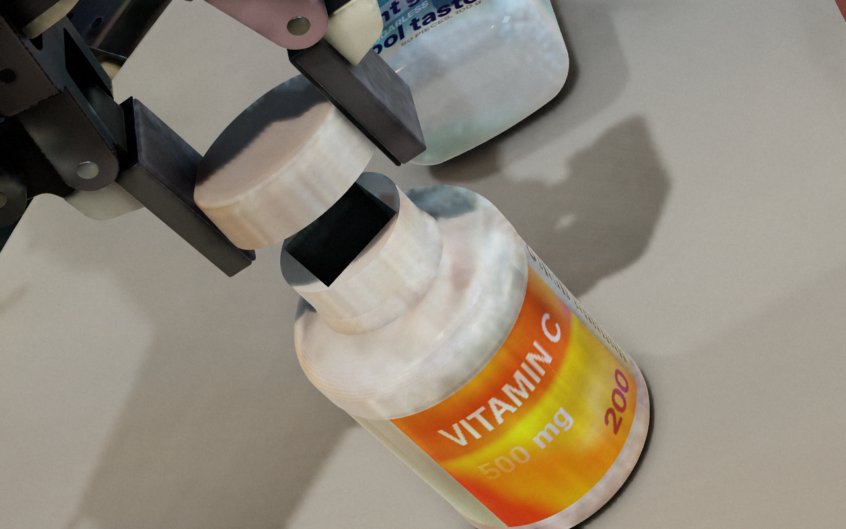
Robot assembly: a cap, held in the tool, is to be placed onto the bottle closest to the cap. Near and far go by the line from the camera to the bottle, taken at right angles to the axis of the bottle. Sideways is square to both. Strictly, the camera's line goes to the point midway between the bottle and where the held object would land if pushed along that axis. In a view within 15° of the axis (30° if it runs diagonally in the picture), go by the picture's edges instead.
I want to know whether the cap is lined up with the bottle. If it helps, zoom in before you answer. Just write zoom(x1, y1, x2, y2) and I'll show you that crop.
zoom(150, 50, 490, 390)
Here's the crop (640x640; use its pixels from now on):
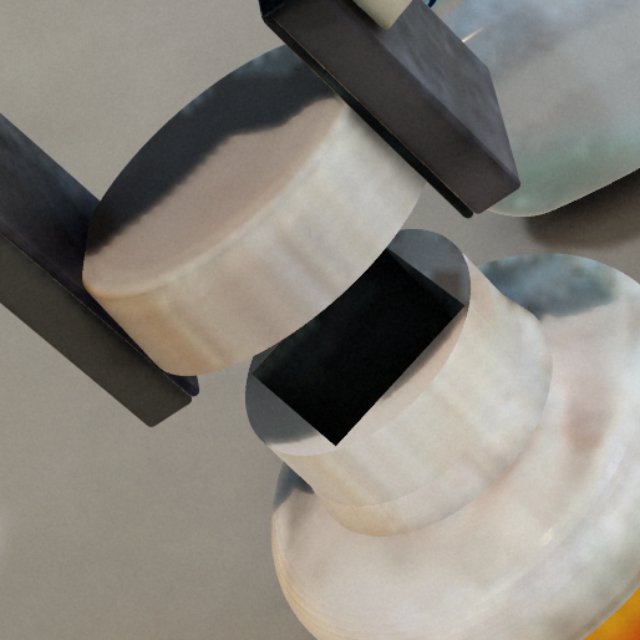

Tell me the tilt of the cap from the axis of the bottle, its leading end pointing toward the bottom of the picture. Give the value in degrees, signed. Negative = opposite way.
3

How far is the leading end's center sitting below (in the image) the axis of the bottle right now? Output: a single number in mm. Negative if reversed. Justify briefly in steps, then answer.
Leading end at (288, 242), bottle at (356, 340)
Gap along the axis ≈ 15.3 mm
Pushed straight on, it lands at (369, 322)
Its miss has a component of 21.6 px toward the top of the picture
Scale that way ≈ 8.93 px/mm
Offset = 21.6 / 8.93 = 2.4 mm
So: -2.4

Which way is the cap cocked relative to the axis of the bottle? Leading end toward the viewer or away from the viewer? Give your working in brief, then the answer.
Leading end at (288, 242)
10 mm back along its center line: (231, 178)
If it were straight, that would be at (234, 188)
The difference has a component of 9.8 px away from the viewer
At about 5.06 px/mm, that's 9.8 / 5.06 = 1.9 mm
Its back end leans asin(1.9 / 10) = 11° that way, so its leading end points toward the viewer
So: Toward
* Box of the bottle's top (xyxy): [244, 228, 470, 455]
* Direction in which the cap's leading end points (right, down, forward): [0.58, 0.67, 0.46]
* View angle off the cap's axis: 67°
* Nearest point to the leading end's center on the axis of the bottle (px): (275, 260)
